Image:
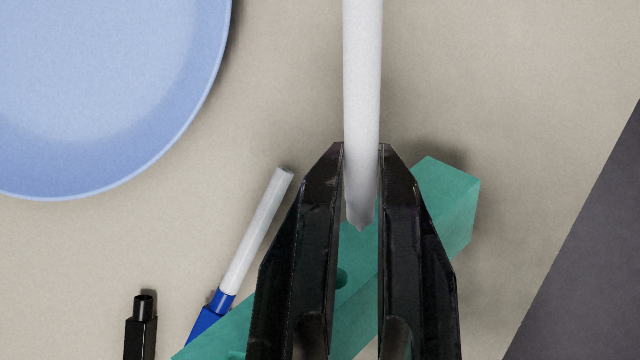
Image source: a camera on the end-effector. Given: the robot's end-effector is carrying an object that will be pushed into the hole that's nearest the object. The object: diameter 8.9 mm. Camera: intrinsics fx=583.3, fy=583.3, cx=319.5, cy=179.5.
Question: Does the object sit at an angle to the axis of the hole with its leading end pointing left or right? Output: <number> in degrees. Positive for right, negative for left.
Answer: 0

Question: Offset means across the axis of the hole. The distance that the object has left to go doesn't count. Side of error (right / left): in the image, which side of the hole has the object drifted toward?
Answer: Right

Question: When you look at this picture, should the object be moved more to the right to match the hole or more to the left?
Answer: left

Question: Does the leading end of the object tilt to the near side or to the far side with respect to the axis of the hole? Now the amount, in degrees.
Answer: 4 degrees to the far side

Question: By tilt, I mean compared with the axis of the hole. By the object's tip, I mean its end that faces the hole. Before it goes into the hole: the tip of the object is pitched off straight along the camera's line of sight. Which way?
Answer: Away from the lens

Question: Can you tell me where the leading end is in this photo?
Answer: [360, 230]

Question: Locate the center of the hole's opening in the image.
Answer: [332, 278]

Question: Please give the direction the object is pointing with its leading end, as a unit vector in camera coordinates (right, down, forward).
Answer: [0.04, 0.74, 0.67]

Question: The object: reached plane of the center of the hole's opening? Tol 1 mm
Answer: no

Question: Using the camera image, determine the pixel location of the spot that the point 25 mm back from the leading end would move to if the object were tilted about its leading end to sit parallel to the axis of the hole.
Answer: [360, 161]

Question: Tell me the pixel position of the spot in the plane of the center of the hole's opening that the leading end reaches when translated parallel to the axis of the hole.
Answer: [360, 278]
